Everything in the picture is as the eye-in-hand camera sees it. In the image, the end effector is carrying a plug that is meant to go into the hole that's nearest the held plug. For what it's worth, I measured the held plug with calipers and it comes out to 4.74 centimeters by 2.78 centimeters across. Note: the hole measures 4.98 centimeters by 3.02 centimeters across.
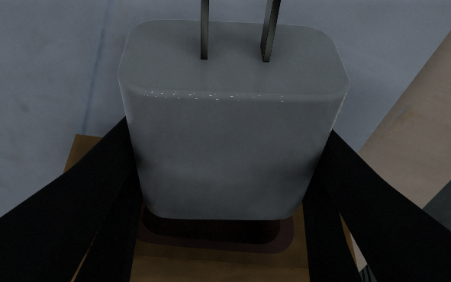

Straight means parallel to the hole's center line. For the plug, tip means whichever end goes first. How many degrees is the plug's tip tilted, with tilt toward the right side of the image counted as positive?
10°

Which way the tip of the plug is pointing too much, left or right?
It points too much to the right.

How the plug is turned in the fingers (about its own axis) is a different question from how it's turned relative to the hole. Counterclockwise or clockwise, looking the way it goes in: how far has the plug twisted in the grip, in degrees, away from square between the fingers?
counterclockwise, 2 degrees

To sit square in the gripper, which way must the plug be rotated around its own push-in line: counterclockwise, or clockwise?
It must be rotated clockwise, by 2 degrees.

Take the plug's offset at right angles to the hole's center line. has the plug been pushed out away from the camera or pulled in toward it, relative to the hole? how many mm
pulled in toward the camera, 3.1 mm

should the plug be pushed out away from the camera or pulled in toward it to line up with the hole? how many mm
pushed out away from the camera, 3.1 mm

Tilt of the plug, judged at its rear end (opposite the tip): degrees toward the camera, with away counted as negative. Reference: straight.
-2°

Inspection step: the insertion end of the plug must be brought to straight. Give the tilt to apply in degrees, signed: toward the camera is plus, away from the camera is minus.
-2°
